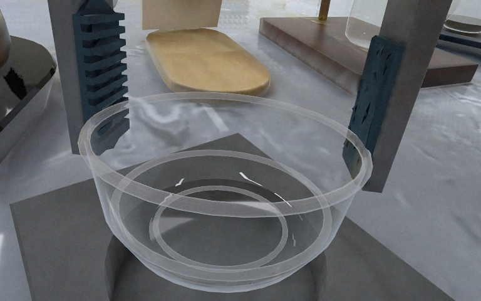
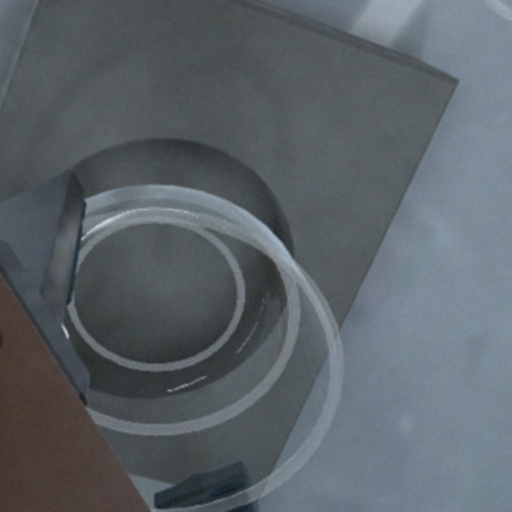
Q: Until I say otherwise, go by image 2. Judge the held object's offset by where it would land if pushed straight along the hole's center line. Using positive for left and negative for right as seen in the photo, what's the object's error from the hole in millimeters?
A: +1.4 mm
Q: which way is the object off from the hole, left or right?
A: left
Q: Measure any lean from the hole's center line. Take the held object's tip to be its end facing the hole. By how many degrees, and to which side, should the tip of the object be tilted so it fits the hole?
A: 9.3° to the left
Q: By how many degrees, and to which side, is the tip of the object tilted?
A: 9.3° to the right
